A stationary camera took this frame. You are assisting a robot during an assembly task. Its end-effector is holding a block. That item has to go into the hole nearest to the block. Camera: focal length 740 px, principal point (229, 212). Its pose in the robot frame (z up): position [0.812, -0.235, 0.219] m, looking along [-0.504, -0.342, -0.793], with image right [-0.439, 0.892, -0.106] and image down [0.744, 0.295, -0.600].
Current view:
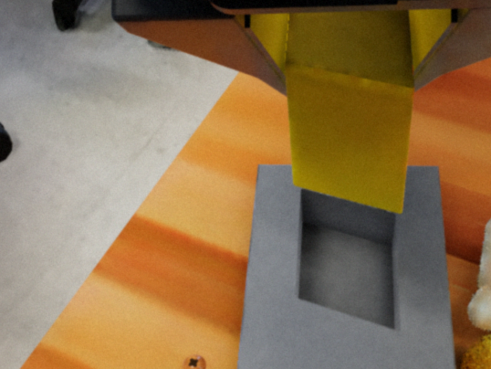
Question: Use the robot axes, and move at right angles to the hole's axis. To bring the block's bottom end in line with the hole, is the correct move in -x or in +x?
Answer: +x

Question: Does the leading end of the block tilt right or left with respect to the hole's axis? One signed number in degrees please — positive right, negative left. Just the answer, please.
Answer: 1

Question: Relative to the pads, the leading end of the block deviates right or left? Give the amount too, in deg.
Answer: 0°

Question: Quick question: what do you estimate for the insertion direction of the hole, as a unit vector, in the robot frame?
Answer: [0.00, 0.00, -1.00]

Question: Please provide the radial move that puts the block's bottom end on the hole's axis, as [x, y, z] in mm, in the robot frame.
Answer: [4.6, 2.7, 0.0]

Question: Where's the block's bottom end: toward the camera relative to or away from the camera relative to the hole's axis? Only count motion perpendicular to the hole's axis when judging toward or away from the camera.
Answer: Away

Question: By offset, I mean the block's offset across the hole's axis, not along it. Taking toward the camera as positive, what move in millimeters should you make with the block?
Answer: 5 mm

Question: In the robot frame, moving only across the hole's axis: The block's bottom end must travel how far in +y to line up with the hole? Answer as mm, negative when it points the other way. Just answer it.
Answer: 3

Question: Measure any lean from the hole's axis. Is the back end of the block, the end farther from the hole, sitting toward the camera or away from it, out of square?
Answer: Away from it

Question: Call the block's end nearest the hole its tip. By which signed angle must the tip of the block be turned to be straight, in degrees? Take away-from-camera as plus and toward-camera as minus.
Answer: +3°

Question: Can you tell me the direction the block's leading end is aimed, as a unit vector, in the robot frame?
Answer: [0.04, 0.03, -1.00]

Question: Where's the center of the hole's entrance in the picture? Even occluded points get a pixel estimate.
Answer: (346, 254)

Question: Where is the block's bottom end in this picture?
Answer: (346, 145)

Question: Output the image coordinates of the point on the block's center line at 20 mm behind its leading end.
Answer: (347, 87)

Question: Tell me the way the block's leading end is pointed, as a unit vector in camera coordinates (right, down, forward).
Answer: [0.11, 0.64, 0.76]

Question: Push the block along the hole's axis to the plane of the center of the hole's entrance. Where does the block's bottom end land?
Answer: (343, 240)

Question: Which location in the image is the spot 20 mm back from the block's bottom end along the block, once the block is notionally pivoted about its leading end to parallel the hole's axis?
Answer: (348, 90)
